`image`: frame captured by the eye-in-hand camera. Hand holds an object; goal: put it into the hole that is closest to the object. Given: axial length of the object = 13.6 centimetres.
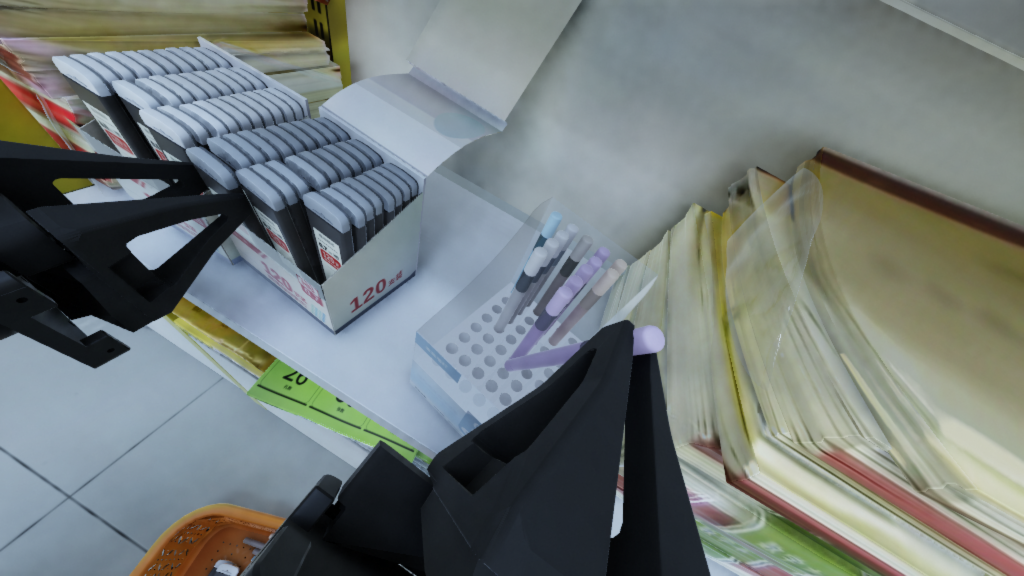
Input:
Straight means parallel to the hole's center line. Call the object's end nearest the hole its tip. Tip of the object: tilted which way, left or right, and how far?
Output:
4° to the left

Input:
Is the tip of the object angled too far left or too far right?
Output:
Too far left

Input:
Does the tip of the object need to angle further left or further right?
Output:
Further right

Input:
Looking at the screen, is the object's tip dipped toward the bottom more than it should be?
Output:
No

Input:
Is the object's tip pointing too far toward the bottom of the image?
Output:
No

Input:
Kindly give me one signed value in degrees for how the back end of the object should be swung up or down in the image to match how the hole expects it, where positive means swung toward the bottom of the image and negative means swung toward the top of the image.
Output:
-19°
